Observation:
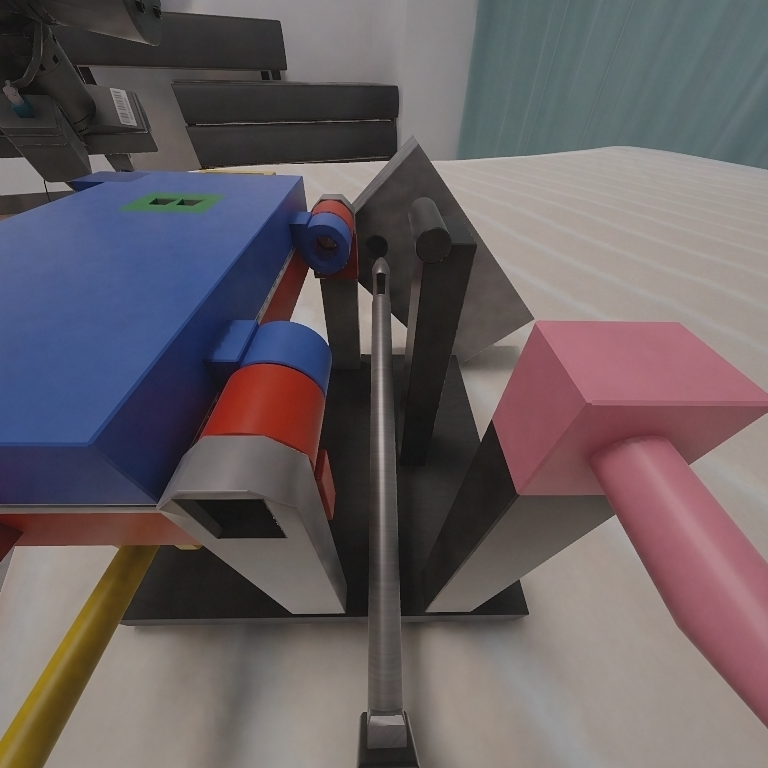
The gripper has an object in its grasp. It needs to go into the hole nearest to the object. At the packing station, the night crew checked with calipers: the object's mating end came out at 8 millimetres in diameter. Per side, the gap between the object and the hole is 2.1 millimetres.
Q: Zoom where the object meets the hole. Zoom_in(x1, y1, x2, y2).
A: zoom_in(330, 220, 430, 320)
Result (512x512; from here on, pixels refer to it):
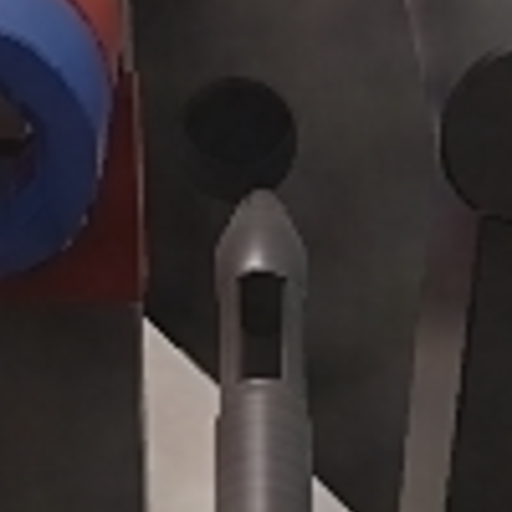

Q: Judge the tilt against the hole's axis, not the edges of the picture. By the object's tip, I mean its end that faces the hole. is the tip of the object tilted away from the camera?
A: no

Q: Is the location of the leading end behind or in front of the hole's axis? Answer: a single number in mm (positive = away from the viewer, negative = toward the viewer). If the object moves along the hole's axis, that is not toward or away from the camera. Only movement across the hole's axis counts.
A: -0.5

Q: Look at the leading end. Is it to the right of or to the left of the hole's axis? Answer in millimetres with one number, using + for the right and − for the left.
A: +2.3

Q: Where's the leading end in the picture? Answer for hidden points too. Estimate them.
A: (260, 206)

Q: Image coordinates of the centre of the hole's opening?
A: (236, 141)

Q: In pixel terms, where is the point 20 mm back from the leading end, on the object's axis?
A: (261, 361)

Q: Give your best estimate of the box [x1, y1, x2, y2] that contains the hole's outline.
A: [174, 76, 297, 203]

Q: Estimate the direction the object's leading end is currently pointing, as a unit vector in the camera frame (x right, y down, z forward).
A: [-0.01, -0.87, 0.49]

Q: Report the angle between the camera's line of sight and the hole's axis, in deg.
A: 21

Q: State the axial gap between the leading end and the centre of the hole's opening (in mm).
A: 16.4

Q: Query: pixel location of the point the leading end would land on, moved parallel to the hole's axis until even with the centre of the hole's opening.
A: (259, 136)
